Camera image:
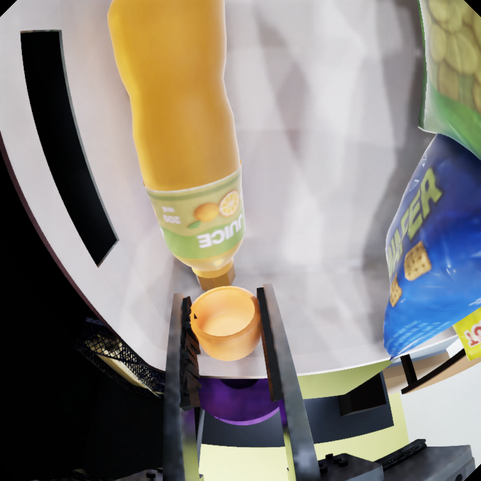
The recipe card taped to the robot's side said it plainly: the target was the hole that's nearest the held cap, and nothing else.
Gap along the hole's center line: 53.4 mm
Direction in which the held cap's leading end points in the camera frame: [0.11, 0.84, 0.53]
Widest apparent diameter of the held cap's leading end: 61 px
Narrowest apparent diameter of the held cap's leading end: 49 px
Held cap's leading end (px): (230, 335)
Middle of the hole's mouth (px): (239, 367)
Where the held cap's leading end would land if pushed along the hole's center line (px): (239, 370)

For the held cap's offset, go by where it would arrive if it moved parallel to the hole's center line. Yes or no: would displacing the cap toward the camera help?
No

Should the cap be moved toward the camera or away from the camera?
away from the camera
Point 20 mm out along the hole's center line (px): (236, 356)

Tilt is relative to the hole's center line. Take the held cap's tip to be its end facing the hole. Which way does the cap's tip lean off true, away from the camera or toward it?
Toward
